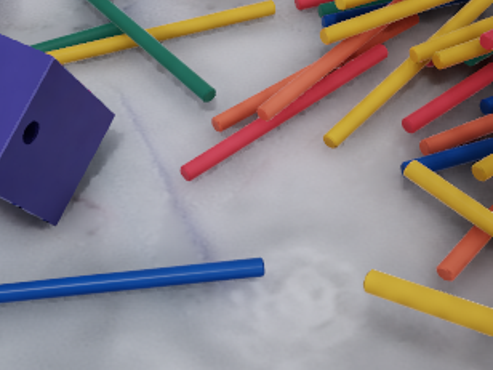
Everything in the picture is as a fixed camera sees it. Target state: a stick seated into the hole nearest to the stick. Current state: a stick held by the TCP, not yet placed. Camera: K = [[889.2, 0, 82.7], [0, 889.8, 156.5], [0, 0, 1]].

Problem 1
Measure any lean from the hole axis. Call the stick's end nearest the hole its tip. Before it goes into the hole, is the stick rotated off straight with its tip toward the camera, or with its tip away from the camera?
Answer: It's rotated with its tip away from the camera.
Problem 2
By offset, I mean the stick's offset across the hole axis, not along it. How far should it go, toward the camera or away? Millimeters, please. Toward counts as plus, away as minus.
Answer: +1.4 mm
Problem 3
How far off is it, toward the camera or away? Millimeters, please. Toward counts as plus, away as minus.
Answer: -1.4 mm
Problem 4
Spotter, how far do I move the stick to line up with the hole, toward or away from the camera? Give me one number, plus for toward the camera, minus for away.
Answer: +1.4 mm
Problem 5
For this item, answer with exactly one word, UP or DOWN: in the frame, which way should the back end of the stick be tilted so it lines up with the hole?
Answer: DOWN
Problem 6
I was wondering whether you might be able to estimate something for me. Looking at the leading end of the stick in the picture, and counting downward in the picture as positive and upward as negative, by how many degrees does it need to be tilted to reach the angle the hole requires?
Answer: -6.7°
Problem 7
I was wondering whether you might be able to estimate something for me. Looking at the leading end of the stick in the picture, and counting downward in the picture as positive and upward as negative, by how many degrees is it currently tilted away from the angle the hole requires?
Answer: +6.7°
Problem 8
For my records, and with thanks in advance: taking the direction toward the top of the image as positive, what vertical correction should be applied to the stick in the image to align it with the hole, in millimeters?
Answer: -2.7 mm
